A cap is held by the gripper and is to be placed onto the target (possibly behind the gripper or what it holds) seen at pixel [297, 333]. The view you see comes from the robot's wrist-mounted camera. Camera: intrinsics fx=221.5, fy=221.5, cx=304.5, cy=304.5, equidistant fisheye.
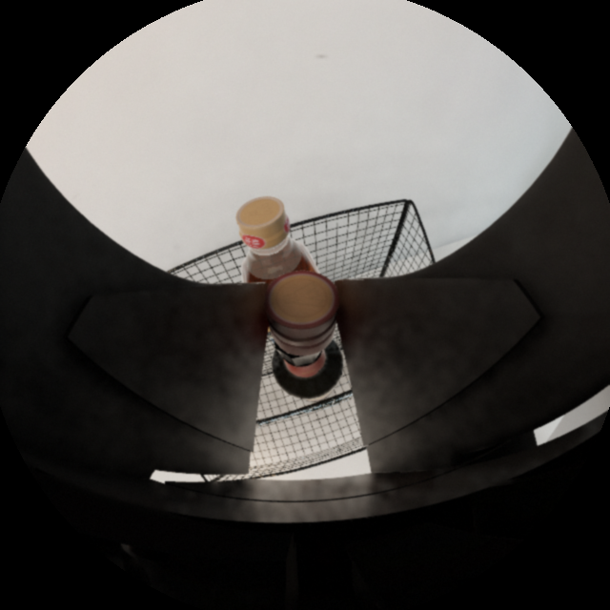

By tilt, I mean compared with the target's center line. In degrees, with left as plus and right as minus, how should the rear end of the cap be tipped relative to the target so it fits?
+6°
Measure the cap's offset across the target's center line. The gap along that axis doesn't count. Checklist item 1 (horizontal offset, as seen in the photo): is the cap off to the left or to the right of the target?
Right
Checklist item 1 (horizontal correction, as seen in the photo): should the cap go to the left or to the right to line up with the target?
Left
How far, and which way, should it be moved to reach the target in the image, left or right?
3.6 mm left
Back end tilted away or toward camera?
away
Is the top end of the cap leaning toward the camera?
No
